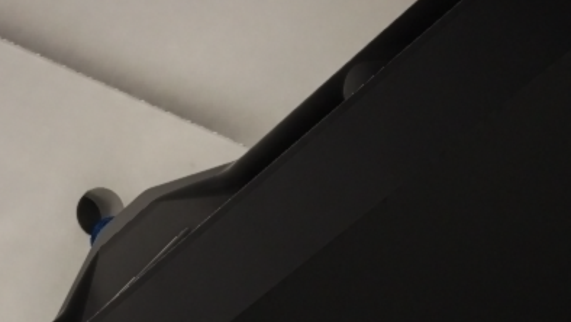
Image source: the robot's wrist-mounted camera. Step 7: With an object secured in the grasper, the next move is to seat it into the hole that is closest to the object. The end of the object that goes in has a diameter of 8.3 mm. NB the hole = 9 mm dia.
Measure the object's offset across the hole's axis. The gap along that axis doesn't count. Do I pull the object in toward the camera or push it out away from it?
Push it out away from the camera, 1.4 mm.
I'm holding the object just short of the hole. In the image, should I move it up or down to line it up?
up
